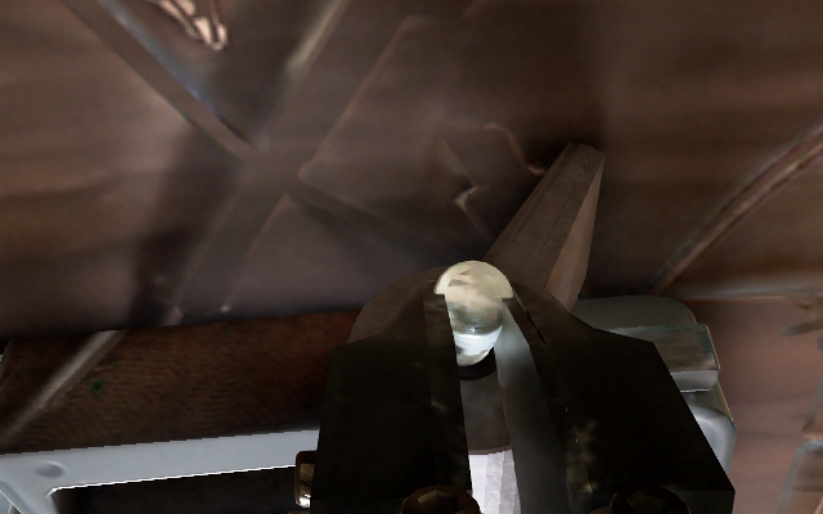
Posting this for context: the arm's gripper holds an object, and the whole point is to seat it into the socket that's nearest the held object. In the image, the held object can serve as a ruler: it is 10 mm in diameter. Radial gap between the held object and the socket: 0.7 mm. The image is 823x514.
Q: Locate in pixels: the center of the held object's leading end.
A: [462, 336]
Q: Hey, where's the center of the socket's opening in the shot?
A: [465, 349]
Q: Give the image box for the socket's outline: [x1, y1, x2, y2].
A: [427, 320, 504, 380]
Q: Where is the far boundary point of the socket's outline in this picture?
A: [466, 320]
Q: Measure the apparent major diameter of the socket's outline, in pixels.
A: 78 px
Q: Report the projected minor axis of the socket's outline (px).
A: 60 px
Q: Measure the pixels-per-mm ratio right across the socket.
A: 6.8
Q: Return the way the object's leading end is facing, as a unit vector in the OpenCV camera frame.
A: [-0.01, 0.29, 0.96]
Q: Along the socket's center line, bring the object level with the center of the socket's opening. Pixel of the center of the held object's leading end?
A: [461, 349]
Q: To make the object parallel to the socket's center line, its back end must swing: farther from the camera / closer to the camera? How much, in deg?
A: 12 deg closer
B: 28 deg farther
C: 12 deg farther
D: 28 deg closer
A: B
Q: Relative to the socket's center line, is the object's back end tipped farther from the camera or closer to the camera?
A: closer
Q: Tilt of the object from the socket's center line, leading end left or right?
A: left
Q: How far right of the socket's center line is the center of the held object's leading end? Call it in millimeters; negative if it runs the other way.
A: -0.6
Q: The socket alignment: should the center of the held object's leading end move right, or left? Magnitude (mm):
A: right, 0.6 mm
